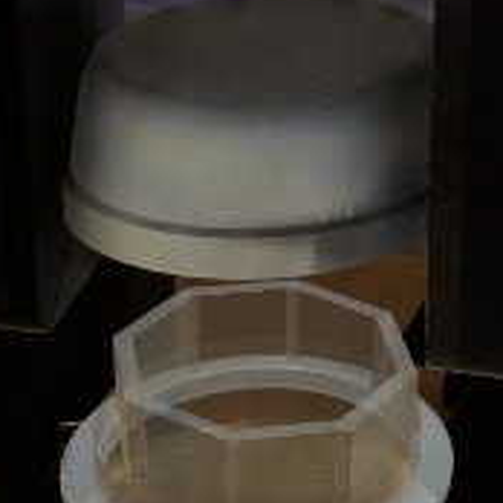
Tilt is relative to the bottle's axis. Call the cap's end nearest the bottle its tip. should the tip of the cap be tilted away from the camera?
yes
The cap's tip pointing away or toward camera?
toward
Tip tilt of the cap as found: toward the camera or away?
As found, the tip is tilted 4° toward the camera.
